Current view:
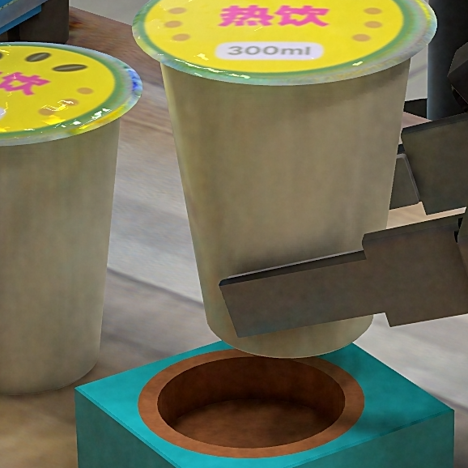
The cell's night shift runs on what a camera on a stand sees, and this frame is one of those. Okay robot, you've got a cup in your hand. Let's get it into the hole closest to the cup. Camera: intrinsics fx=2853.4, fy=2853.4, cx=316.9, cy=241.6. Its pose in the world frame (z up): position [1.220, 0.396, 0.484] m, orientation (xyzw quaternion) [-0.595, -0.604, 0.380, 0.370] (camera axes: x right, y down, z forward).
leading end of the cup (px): (290,319)
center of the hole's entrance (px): (251,401)
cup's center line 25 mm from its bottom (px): (288,251)
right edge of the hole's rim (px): (345,399)
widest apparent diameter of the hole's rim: 188 px
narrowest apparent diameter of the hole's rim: 91 px
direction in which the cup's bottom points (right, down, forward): [0.01, 0.89, 0.46]
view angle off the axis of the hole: 60.9°
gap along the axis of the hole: 17 mm
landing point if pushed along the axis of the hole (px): (290,366)
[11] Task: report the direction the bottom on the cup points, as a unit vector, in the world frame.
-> [-0.02, 0.01, -1.00]
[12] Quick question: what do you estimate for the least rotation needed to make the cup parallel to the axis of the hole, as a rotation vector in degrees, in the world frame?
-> [0, -1, 0]
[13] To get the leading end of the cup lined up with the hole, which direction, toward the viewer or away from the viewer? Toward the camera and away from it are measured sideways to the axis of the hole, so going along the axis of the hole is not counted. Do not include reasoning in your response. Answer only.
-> toward
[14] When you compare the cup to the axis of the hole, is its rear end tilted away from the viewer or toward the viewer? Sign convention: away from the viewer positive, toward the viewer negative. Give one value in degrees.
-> -1.3
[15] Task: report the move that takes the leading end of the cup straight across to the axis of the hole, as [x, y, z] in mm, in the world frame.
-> [23.2, -12.0, 0.0]
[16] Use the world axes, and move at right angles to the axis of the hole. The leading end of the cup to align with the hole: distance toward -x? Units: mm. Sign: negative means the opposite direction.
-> -23
